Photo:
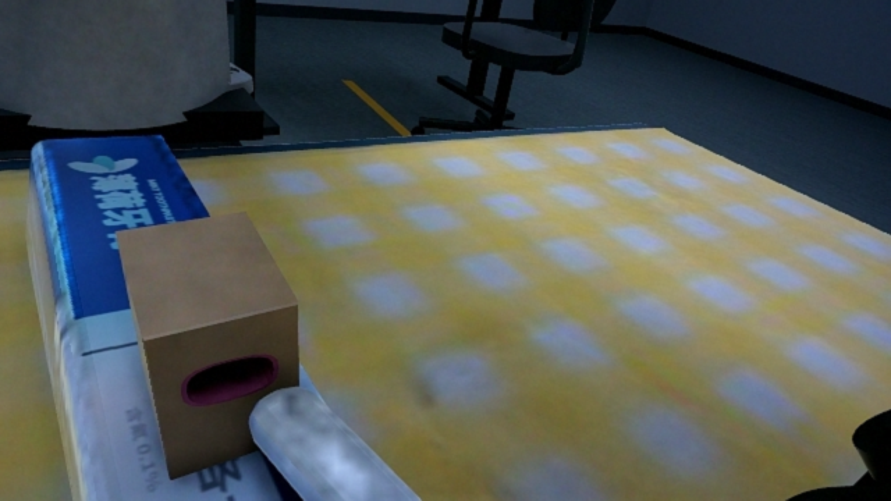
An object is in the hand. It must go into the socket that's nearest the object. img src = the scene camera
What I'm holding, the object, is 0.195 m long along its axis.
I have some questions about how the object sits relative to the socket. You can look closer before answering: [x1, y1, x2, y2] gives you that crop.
[130, 211, 420, 501]
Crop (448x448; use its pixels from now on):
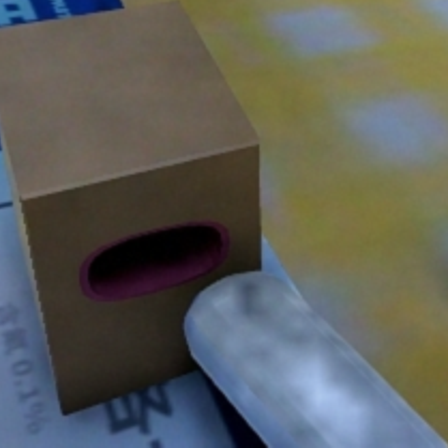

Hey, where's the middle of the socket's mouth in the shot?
(157, 260)

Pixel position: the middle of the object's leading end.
(214, 287)

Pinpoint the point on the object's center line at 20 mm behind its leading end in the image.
(307, 396)

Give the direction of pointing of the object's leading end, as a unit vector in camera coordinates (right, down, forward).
[-0.69, -0.51, 0.51]

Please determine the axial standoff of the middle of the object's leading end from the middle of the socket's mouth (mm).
1.9 mm

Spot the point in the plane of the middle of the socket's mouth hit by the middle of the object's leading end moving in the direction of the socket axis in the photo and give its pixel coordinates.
(210, 277)

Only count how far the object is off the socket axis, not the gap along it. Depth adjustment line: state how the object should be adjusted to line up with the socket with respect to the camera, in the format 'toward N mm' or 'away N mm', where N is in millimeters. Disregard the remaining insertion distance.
toward 6.6 mm

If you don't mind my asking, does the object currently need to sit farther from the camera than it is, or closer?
closer

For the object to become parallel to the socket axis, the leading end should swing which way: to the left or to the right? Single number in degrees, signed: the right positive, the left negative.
13

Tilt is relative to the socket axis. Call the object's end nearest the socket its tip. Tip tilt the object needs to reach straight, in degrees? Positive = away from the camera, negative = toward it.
+7°

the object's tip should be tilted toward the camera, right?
no
